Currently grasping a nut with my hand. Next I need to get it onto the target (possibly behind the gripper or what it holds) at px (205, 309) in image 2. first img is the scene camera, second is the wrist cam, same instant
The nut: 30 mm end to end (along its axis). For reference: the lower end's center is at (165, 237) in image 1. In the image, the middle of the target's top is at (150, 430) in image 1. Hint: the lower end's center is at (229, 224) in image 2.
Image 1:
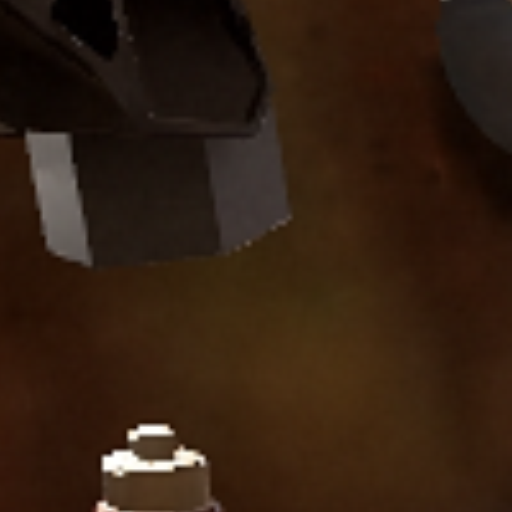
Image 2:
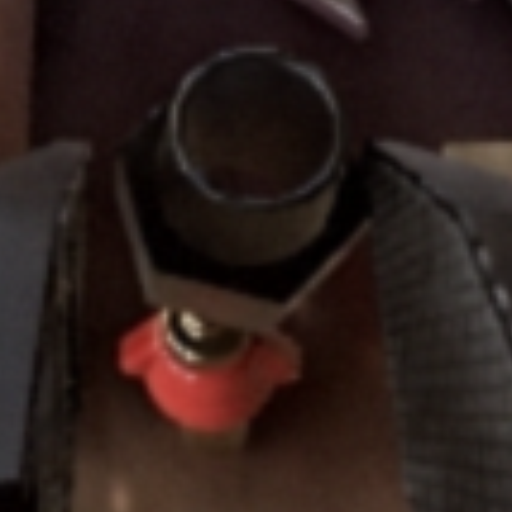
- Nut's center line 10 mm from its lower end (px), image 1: (149, 145)
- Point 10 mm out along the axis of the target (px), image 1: (142, 338)
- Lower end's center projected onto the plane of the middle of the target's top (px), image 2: (230, 296)
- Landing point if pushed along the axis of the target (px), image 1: (182, 432)

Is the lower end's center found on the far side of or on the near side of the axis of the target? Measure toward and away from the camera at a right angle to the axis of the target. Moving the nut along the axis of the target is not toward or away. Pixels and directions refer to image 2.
Far side

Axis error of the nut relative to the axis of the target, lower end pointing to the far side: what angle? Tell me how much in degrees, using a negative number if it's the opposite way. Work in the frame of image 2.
10

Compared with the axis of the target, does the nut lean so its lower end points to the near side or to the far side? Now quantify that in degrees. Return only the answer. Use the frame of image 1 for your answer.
10 deg to the far side
